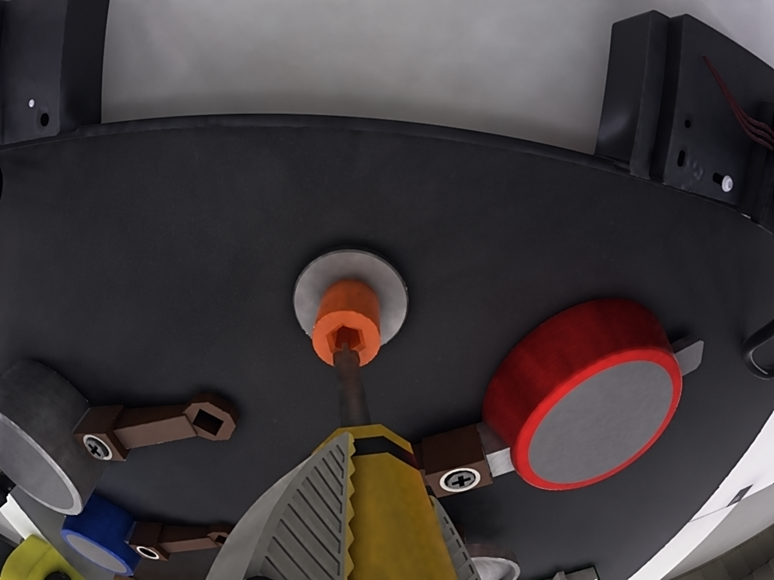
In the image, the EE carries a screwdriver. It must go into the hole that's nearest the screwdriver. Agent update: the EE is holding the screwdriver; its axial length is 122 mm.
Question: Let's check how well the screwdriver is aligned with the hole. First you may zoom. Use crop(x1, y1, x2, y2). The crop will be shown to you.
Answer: crop(300, 300, 400, 400)
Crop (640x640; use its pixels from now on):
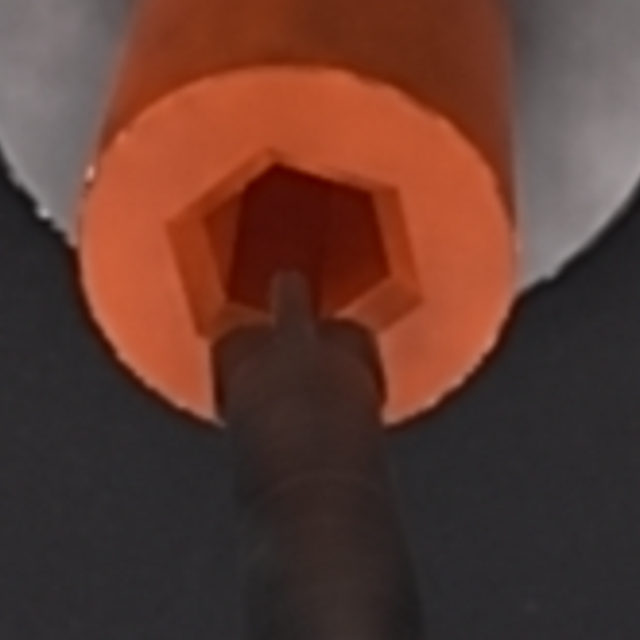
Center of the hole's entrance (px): (295, 263)
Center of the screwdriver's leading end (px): (291, 333)
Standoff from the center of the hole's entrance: 4.8 mm
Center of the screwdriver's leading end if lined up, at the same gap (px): (290, 304)
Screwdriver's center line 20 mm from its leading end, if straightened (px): (269, 535)
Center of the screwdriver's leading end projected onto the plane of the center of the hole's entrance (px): (296, 291)
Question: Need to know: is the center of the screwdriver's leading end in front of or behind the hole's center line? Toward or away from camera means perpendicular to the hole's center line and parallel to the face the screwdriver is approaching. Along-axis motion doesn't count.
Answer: Behind
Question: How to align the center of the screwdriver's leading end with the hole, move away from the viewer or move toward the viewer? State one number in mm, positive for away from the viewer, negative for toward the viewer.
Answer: -2.1
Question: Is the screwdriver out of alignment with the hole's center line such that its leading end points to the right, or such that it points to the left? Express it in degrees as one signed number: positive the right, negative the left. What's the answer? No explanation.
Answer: -6
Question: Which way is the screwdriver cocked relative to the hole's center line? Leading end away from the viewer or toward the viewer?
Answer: Away
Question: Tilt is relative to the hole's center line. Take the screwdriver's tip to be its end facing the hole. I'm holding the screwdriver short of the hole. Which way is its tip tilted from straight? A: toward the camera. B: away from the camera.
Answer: B
